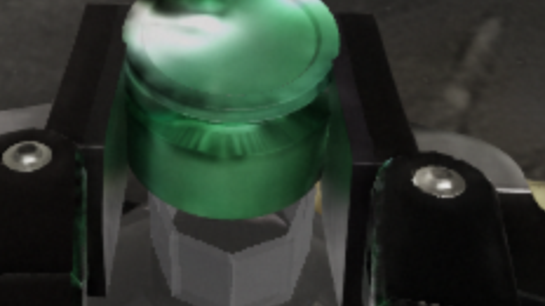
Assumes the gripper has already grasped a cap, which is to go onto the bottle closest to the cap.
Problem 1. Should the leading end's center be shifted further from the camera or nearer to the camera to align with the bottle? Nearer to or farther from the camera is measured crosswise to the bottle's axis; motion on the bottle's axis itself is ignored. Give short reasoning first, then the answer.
Leading end at (225, 135), bottle at (231, 185)
Gap along the axis ≈ 9.6 mm
Pushed straight on, it lands at (225, 174)
Its miss has a component of 11.2 px further from the camera
Scale that way ≈ 5.67 px/mm
Offset = 11.2 / 5.67 = 2.0 mm
Answer: Nearer
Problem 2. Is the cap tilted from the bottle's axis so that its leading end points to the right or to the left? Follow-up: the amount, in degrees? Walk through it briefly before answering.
Leading end at (225, 135)
10 mm back along its center line: (226, 84)
If it were straight, that would be at (225, 90)
The difference has a component of 0.8 px to the right
At about 7.16 px/mm, that's 0.8 / 7.16 = 0.1 mm
Its tail end leans asin(0.1 / 10) = 1° that way, so its leading end points to the left
Answer: Left, 1 degree
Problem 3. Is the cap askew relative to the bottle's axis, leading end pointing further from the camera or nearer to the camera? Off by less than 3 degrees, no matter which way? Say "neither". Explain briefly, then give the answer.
If it were straight, the cap would be seen about 37° from end-on
It's seen about 43° from end-on
Its tail end leans 43 - 37 = 6° further from the camera, so its leading end points nearer to the camera
Answer: Nearer
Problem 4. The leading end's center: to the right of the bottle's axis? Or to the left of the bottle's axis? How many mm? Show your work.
Leading end at (225, 135), bottle at (231, 185)
Gap along the axis ≈ 9.6 mm
Pushed straight on, it lands at (225, 174)
Its miss has a component of 6.7 px to the left
Scale that way ≈ 6.63 px/mm
Offset = 6.7 / 6.63 = 1.0 mm
Answer: Left, 1.0 mm
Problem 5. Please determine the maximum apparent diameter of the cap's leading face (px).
209 px
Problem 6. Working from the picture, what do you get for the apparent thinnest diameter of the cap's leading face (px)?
158 px
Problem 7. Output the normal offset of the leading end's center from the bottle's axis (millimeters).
2.2 mm
